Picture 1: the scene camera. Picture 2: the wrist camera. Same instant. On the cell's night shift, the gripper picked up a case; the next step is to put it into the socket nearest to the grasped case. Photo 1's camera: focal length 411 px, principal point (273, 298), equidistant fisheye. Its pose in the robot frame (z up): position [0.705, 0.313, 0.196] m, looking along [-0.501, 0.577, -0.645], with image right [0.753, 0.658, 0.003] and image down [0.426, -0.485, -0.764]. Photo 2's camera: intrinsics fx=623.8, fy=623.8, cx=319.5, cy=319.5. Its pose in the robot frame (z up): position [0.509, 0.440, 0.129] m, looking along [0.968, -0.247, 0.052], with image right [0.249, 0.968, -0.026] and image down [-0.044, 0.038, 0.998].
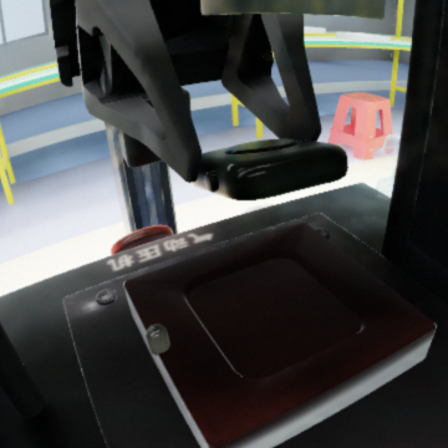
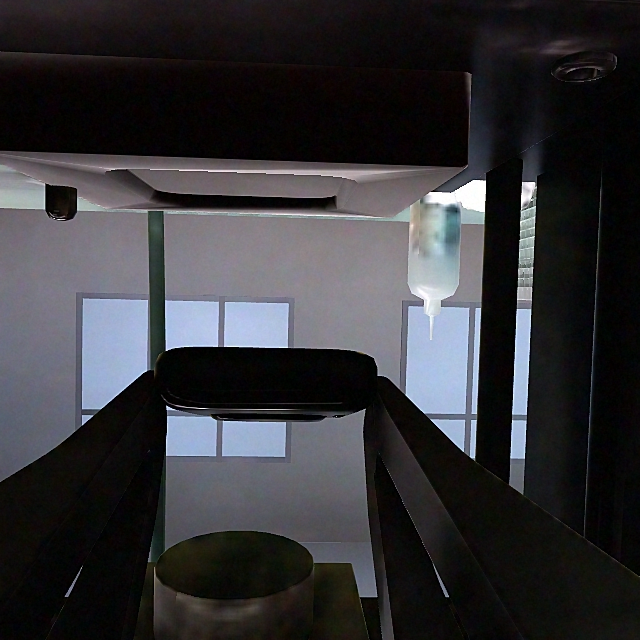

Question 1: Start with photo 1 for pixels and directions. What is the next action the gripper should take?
Swing the case's rear end 7 degrees to the right and 12 degrees nearer to the camera, pivoting on its leading end. Move the case 17 mm nearer to the camera. Then guide it straight in.
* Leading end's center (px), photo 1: (265, 180)
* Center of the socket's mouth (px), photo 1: (271, 302)
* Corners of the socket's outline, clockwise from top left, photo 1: (173, 284), (288, 244), (379, 322), (245, 387)
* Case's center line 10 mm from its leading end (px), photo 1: (261, 148)
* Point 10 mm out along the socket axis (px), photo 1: (271, 277)
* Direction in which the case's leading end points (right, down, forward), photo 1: [0.12, 0.87, 0.48]
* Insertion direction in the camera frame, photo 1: [0.00, 0.76, 0.65]
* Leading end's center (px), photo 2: (269, 361)
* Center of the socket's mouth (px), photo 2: (240, 193)
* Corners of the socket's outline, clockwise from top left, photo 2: (91, 167), (363, 176), (340, 211), (155, 205)
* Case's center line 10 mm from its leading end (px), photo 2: (268, 413)
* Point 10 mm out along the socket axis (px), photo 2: (239, 239)
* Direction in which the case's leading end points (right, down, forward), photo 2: [0.01, -0.98, 0.18]
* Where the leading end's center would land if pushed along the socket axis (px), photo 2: (273, 183)
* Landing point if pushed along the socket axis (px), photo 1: (266, 270)

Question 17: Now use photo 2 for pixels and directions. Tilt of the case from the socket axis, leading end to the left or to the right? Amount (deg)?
1 degree right
